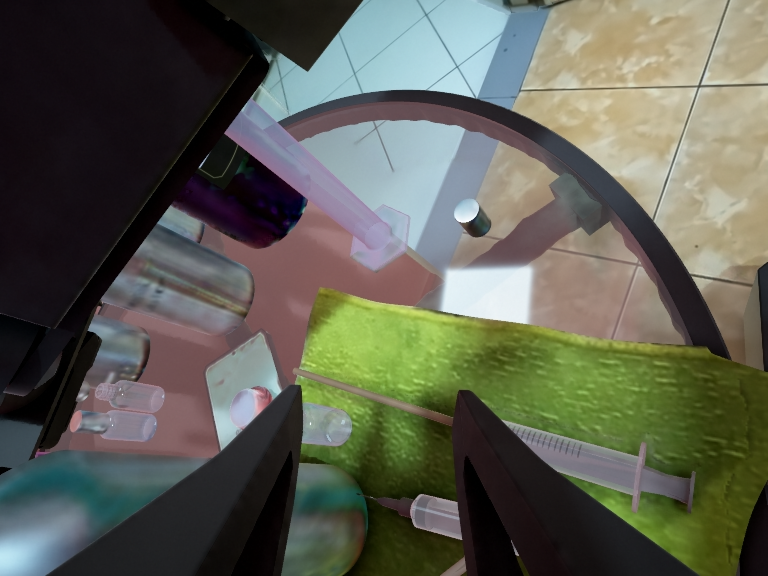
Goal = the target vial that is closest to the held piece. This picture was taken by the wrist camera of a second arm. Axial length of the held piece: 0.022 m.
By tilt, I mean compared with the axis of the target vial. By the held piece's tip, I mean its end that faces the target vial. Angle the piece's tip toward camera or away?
toward
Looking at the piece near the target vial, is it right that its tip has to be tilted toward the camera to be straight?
Yes
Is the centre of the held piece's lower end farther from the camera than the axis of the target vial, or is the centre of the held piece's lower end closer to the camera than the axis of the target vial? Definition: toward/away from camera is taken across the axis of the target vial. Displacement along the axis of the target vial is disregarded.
Closer
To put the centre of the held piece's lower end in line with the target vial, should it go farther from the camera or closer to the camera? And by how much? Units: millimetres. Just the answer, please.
Farther, 6 mm
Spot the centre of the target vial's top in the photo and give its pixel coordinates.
(99, 390)
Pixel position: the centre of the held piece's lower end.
(80, 391)
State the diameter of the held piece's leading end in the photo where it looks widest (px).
23 px
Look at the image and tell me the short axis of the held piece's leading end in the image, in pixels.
17 px
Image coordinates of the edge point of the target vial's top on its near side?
(103, 391)
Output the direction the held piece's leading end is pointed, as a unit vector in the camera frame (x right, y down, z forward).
[0.20, 0.33, 0.92]
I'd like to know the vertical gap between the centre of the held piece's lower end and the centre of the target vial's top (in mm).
17 mm
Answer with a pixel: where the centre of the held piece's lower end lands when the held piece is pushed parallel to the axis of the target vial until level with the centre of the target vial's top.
(102, 394)
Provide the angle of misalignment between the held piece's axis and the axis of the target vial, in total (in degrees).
20°
